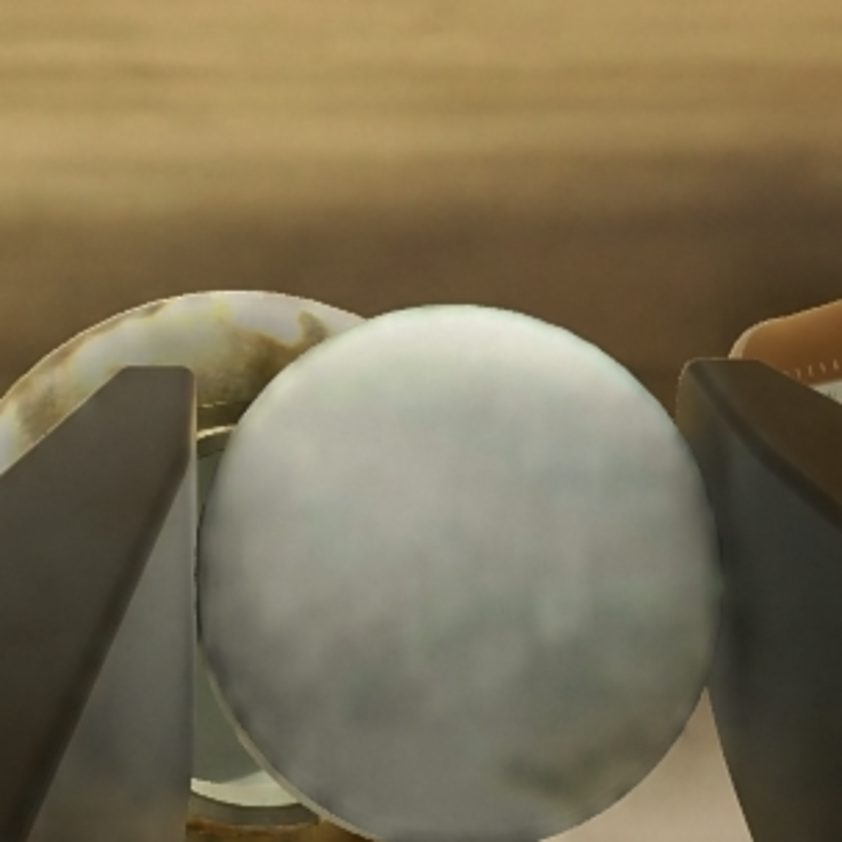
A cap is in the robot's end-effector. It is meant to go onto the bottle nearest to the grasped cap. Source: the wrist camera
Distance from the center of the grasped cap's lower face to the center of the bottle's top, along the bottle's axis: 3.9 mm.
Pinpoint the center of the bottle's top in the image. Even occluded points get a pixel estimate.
(264, 622)
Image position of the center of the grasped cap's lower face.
(441, 581)
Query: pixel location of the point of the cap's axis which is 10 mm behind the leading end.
(458, 568)
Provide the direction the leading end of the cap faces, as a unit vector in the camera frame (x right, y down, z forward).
[0.00, 0.32, 0.95]
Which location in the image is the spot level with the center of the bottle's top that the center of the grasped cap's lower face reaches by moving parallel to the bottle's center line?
(429, 579)
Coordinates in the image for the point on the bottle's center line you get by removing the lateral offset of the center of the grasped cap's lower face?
(270, 625)
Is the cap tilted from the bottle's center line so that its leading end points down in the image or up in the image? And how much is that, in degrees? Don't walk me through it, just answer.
Down, 5°
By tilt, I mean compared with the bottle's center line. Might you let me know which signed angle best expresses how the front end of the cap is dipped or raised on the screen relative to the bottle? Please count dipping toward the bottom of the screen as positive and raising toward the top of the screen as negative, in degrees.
+5°
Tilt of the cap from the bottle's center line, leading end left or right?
Right
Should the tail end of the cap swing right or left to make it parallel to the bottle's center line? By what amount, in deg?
Right, 4°
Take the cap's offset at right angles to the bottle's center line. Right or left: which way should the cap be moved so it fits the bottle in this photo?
left
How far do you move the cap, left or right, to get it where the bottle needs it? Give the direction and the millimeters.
9.4 mm left
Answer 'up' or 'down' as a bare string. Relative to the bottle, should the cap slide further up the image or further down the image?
down
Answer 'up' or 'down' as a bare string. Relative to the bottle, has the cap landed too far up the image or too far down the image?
up
